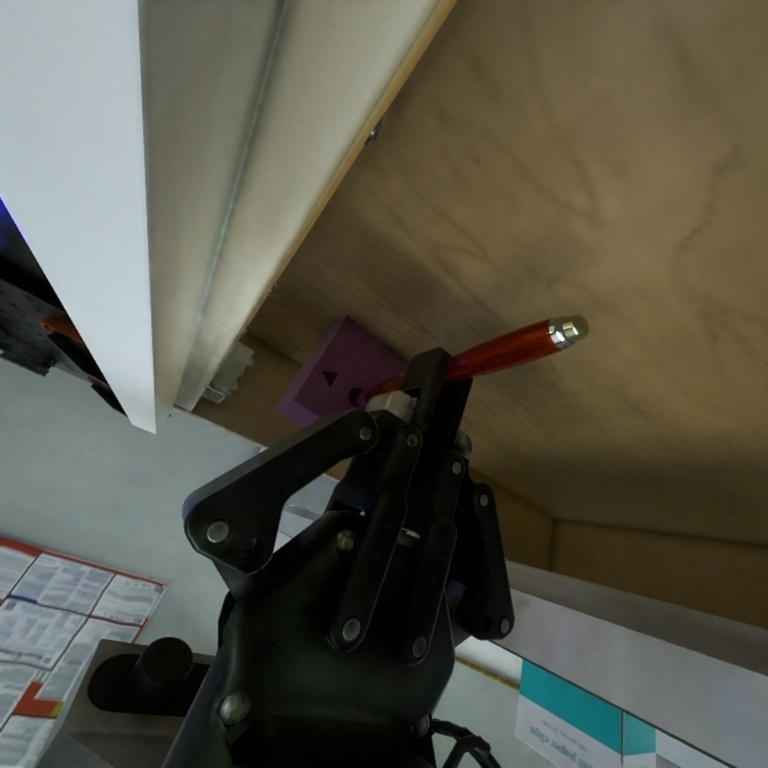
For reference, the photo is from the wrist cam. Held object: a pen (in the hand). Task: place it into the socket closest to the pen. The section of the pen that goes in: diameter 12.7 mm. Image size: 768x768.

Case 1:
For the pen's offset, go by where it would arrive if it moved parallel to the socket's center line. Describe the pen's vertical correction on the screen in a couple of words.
Move it up

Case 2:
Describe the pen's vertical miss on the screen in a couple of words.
Too far down

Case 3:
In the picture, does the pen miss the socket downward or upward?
It misses downward in the picture.

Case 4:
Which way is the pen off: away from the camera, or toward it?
toward
